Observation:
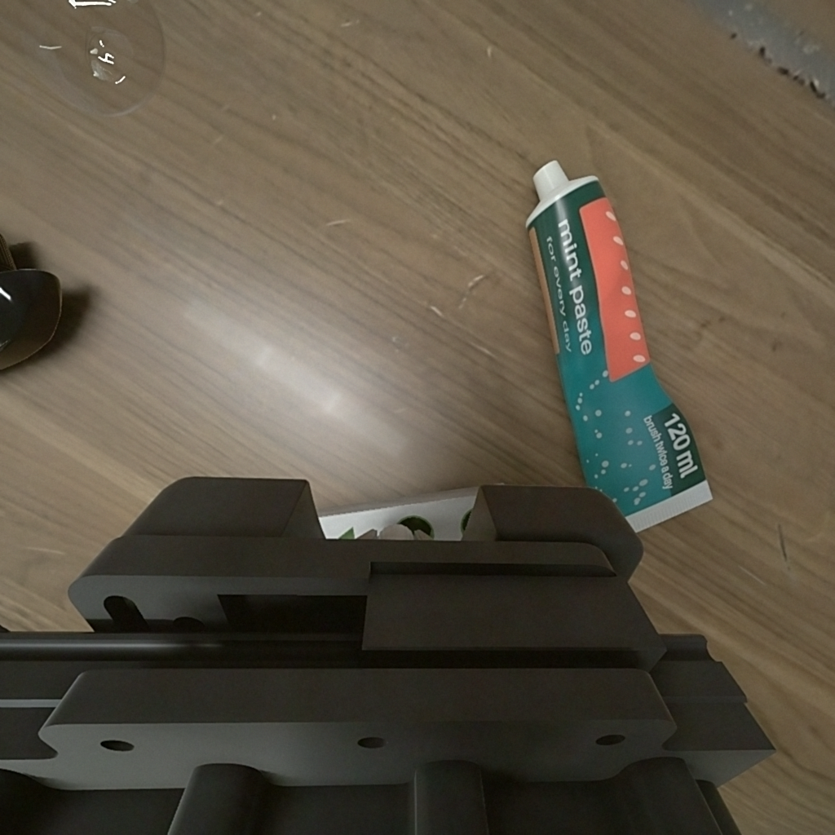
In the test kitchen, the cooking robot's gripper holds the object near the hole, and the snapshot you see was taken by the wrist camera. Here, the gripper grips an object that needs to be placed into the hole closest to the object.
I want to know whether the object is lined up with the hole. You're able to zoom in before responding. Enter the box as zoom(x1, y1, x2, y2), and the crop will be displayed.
zoom(320, 450, 460, 590)
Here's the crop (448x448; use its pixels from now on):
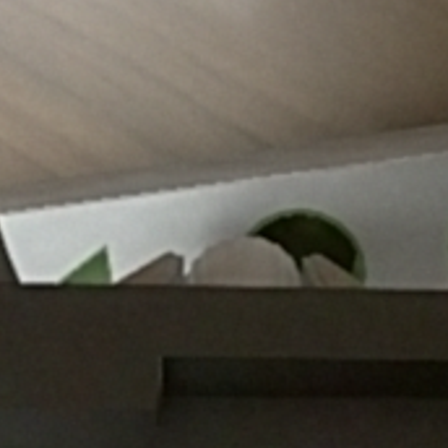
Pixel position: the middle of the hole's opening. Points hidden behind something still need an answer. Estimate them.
(299, 273)
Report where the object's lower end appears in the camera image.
(242, 294)
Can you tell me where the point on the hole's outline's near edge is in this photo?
(303, 213)
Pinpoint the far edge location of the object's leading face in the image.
(238, 352)
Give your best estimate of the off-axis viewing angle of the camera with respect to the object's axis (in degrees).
26.6
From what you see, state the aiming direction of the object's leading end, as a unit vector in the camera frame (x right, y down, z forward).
[-0.09, -0.11, 0.99]
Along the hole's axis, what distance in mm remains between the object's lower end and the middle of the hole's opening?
10.2 mm
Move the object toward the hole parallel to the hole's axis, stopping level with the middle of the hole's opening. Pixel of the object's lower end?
(245, 264)
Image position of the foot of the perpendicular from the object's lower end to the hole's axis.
(298, 304)
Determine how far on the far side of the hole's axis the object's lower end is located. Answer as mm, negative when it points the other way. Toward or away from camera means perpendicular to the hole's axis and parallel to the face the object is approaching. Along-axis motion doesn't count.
-0.9
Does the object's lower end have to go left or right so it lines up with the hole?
Right
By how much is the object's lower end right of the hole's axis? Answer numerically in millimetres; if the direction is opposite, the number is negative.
-8.3
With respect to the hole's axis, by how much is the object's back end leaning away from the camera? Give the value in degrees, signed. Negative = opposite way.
0.7
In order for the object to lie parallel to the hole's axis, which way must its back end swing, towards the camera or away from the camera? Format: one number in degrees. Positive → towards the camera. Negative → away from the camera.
0.7
